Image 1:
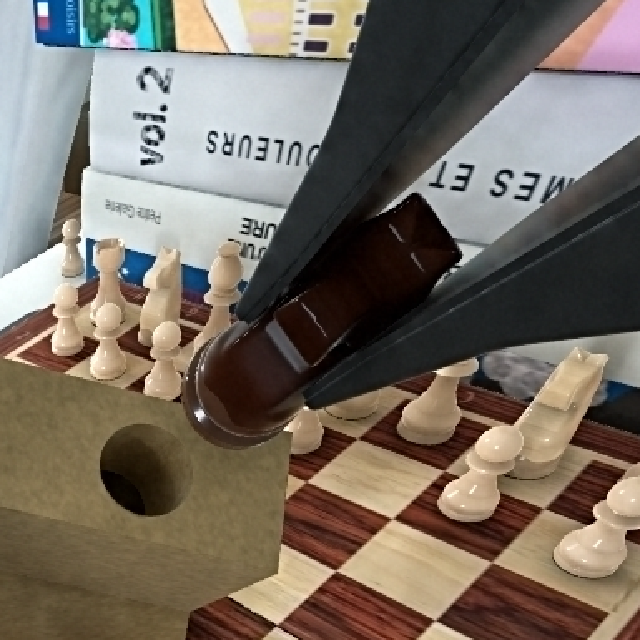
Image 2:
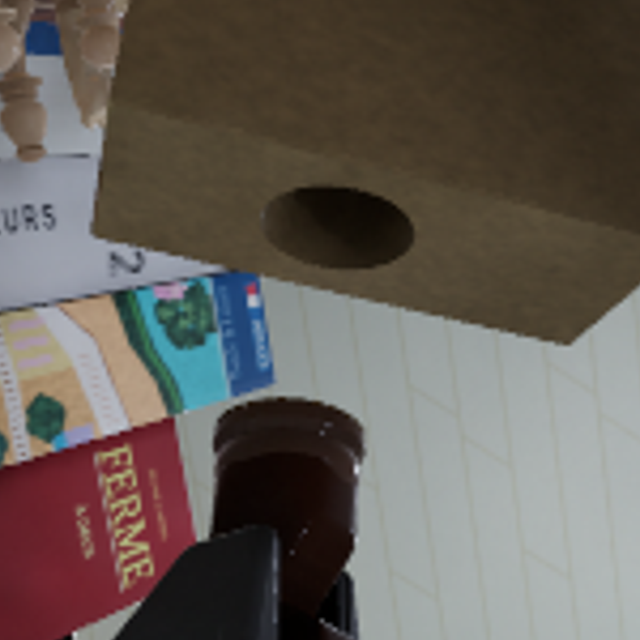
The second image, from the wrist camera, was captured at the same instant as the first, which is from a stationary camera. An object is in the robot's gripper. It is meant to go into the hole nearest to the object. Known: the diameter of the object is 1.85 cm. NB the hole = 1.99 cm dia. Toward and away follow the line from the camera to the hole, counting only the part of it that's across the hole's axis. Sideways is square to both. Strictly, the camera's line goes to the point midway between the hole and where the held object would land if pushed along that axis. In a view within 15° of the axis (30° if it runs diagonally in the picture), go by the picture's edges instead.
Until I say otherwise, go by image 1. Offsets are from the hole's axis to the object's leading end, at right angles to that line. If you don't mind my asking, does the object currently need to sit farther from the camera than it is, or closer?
closer
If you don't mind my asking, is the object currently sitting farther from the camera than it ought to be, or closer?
farther
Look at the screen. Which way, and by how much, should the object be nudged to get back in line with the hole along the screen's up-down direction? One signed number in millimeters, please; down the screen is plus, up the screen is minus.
-1 mm
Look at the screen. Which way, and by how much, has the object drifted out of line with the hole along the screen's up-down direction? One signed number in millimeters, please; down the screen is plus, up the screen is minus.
+1 mm
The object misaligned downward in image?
Yes
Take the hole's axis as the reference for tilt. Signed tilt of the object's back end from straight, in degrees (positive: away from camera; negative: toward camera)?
-8°
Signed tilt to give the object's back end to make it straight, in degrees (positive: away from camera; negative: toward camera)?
+8°
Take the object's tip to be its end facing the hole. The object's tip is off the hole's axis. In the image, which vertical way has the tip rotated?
Up
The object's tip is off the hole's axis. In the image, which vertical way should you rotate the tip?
Down
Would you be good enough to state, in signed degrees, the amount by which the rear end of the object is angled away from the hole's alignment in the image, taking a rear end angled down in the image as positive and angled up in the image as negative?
+2°
